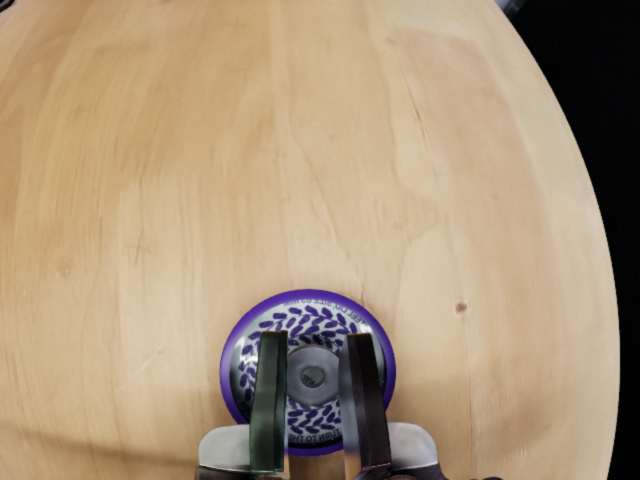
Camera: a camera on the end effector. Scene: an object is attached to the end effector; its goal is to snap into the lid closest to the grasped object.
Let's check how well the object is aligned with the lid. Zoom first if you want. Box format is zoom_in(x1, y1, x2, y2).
zoom_in(140, 160, 460, 480)
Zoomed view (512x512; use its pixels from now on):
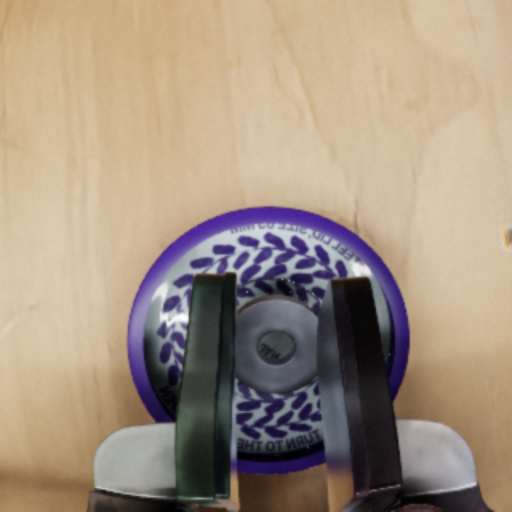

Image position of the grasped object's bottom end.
(275, 343)

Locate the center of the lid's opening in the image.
(271, 349)

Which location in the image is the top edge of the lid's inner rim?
(271, 223)

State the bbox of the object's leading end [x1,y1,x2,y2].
[223, 294, 326, 388]

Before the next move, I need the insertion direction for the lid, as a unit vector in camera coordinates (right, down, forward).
[-0.12, 0.22, 0.97]

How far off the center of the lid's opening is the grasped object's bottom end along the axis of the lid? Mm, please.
Unclear when looking along the axis: probably 4 to 16 mm. A side view would settle it.

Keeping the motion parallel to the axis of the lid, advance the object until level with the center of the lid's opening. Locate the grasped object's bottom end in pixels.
(269, 330)

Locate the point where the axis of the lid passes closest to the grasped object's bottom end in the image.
(277, 364)

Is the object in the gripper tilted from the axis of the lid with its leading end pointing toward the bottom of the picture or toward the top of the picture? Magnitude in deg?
9.1° up

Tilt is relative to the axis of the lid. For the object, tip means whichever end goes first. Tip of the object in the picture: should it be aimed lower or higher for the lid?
lower

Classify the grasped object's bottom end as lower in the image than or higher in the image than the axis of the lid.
Higher

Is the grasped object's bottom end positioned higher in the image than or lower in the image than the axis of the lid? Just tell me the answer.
Higher
